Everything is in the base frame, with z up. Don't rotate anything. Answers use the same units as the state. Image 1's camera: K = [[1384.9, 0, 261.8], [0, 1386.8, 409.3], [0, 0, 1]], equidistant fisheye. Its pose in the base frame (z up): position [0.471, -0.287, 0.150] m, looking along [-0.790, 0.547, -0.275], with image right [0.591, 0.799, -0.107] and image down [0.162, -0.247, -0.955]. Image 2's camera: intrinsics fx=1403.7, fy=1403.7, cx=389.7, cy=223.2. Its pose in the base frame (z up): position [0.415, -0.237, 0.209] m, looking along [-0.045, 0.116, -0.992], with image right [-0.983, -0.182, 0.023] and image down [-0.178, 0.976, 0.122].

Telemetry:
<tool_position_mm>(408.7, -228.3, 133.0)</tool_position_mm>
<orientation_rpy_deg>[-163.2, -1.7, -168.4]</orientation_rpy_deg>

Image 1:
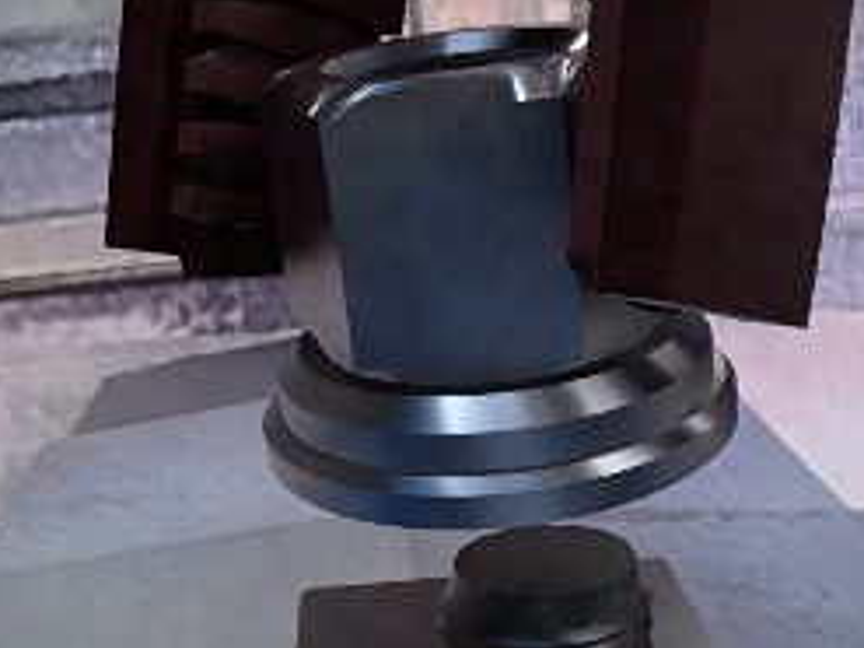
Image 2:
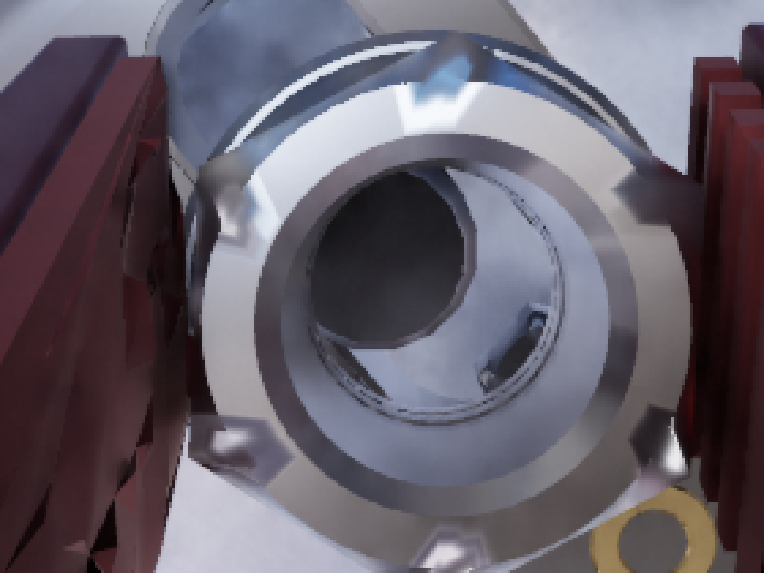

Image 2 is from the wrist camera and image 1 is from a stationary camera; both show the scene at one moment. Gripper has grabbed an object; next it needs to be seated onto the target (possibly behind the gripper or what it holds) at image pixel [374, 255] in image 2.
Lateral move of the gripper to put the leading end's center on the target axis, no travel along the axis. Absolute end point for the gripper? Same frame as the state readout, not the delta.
(412.2, -228.4, 133.0)
